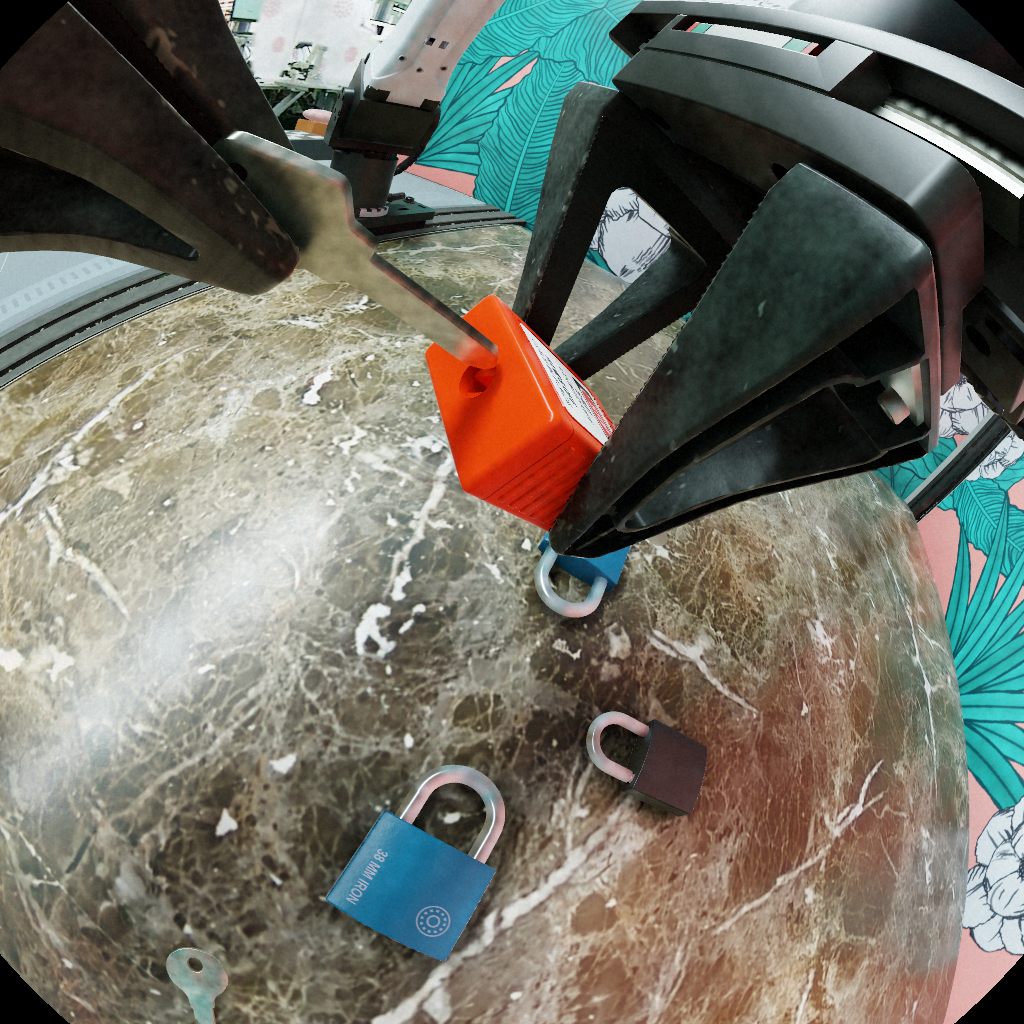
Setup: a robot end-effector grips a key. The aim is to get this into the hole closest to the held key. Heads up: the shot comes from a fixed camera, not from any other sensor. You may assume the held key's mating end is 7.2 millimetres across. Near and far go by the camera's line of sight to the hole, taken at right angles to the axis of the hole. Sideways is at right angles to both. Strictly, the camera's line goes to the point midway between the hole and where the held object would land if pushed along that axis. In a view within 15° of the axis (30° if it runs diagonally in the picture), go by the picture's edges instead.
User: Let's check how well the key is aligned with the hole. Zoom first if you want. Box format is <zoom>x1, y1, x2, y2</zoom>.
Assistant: <zoom>350, 200, 590, 440</zoom>
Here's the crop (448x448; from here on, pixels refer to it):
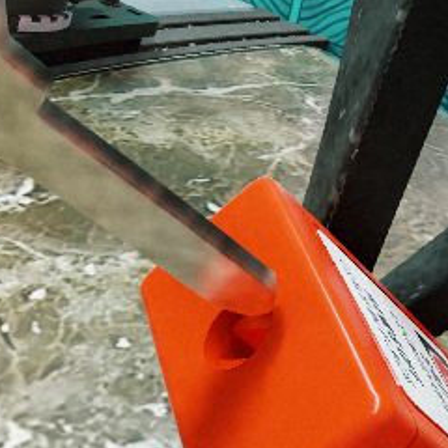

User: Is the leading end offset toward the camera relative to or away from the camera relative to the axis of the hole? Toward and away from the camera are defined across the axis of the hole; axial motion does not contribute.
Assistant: toward

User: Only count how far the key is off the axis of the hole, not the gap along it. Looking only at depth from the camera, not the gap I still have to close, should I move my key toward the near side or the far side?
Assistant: Toward the far side.

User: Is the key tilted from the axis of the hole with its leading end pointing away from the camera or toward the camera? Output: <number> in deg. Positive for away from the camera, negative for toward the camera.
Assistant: -4

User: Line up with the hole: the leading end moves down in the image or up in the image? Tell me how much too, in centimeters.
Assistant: down, 0.35 cm

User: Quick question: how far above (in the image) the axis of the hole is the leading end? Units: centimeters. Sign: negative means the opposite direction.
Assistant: +0.35

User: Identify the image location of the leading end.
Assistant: (264, 305)

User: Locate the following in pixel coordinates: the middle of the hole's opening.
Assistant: (236, 331)

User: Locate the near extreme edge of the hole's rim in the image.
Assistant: (258, 349)

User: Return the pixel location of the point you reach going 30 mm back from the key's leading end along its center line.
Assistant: (3, 114)

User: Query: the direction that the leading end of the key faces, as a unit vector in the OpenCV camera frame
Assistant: [0.63, 0.32, 0.71]

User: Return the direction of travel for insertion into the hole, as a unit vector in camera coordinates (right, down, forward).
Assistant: [0.59, 0.28, 0.76]

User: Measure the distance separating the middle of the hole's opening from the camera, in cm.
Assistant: 8.4 cm

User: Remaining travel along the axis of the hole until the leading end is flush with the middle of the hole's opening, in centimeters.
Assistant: 0.10 cm

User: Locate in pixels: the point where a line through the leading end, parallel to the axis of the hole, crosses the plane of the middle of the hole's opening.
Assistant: (271, 311)

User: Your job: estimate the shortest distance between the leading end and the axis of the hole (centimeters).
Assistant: 0.41 cm
